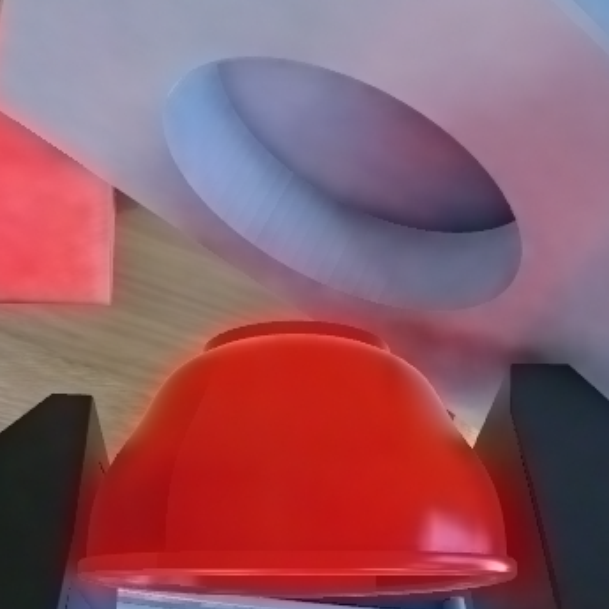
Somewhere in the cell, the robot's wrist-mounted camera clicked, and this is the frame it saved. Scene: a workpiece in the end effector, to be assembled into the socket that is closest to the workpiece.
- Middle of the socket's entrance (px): [333, 201]
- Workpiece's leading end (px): [296, 356]
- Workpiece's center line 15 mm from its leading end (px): [296, 482]
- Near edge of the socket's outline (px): [384, 91]
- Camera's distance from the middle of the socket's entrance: 7.8 cm
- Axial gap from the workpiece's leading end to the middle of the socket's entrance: 9.7 mm
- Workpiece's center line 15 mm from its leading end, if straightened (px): [238, 469]

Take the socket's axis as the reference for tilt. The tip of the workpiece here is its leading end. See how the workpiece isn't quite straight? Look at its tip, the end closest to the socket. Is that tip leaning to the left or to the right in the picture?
Left

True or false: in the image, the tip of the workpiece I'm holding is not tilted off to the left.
False

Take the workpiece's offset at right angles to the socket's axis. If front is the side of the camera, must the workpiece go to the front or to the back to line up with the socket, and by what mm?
To the front, 19.2 mm.

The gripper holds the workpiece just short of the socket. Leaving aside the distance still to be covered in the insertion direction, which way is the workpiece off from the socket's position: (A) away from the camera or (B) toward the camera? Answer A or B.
A
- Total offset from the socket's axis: 19.6 mm
